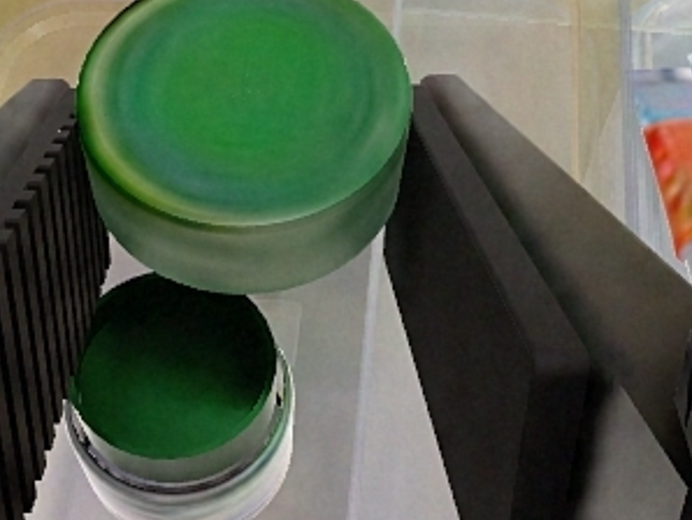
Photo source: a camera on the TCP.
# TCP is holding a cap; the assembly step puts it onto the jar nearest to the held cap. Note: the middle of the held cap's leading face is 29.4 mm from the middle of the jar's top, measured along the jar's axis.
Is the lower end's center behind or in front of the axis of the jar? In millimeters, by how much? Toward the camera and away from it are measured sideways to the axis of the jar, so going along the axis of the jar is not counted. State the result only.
8 mm behind
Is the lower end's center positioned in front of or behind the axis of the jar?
Behind
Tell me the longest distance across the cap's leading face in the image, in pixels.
311
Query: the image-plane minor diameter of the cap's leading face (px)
249
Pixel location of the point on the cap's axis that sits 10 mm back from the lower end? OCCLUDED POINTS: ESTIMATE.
(243, 98)
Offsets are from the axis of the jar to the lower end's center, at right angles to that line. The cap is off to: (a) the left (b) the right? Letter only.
b
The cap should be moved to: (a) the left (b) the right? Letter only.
a
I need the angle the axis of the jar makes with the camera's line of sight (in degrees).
27
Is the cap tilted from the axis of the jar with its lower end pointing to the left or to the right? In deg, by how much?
0°
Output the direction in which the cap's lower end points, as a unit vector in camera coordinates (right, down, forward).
[0.02, 0.43, 0.90]
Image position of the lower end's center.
(245, 163)
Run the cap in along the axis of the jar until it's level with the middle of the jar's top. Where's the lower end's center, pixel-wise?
(251, 299)
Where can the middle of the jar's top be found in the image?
(170, 360)
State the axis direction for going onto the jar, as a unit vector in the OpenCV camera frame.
[0.02, 0.42, 0.91]
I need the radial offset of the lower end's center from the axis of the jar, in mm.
14
